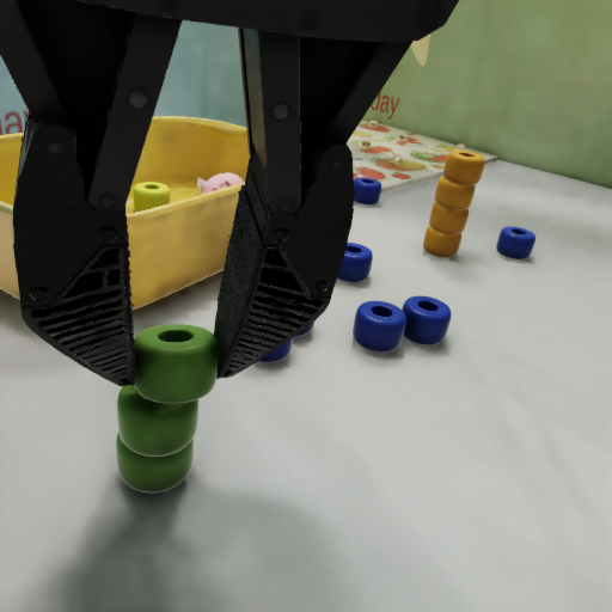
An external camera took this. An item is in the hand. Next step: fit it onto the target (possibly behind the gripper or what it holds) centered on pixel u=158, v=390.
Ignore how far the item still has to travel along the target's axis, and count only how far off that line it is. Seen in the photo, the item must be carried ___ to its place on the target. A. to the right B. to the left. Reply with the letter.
B
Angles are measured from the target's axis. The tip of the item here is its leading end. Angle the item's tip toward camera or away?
away
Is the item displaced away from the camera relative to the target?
No
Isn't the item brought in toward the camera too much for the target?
Yes
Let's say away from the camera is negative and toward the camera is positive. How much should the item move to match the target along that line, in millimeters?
-3.2 mm
